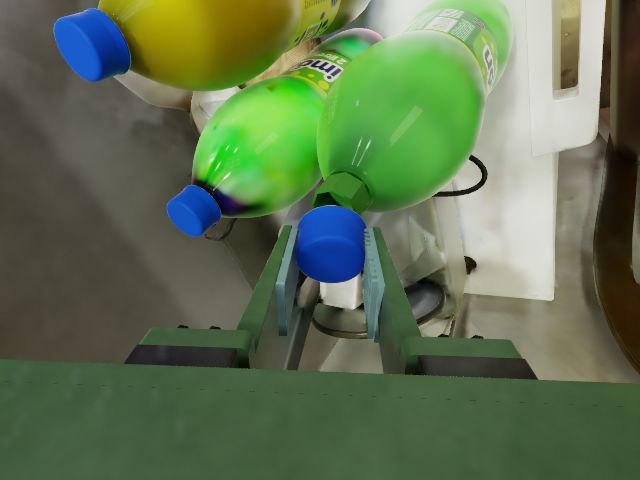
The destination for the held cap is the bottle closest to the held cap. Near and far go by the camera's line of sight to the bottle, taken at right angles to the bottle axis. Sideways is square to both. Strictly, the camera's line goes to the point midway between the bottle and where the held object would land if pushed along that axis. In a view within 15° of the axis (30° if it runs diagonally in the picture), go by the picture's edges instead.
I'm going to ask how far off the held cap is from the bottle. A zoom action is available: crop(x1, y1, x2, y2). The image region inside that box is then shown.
crop(280, 160, 400, 280)
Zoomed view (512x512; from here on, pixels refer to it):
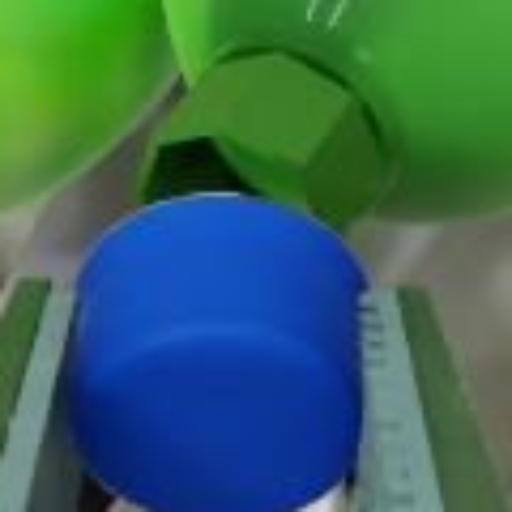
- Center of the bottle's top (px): (229, 217)
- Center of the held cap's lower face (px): (221, 309)
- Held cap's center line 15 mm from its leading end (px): (217, 413)
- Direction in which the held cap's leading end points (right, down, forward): [0.05, -0.70, 0.71]

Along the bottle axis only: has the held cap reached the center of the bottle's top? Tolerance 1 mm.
No
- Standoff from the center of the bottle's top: 12.0 mm
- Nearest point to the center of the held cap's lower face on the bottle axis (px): (181, 281)

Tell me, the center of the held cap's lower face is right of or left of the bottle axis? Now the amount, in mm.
Right, 5.2 mm

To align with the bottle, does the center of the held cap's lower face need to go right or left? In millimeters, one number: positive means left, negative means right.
5.2

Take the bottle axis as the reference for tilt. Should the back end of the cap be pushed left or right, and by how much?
Left, 21.5°

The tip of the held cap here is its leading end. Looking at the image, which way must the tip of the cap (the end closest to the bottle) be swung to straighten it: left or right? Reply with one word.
right
